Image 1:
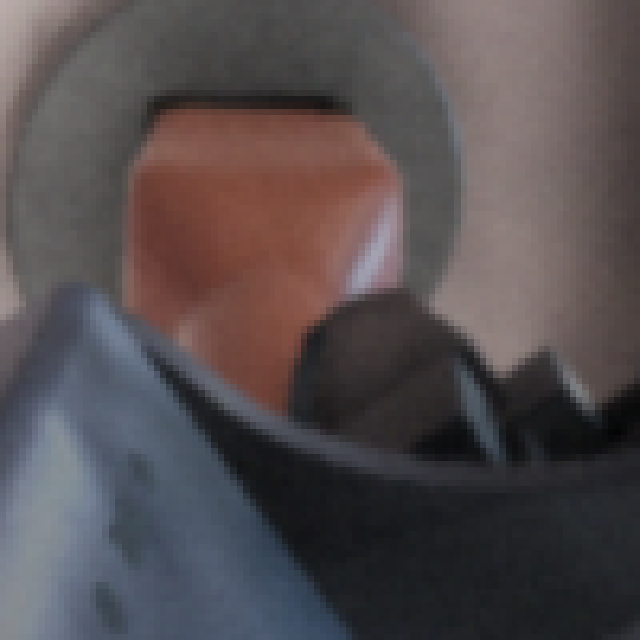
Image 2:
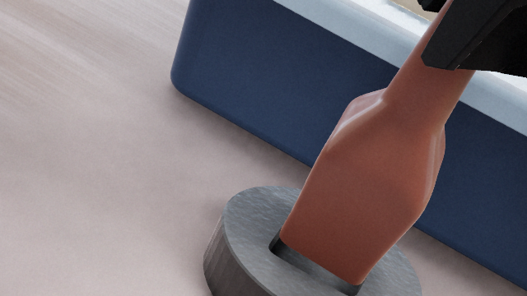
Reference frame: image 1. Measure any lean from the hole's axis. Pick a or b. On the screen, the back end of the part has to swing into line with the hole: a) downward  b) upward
b

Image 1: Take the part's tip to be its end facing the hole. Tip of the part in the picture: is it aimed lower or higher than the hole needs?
higher

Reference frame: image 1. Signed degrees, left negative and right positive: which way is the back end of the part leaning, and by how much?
-13°
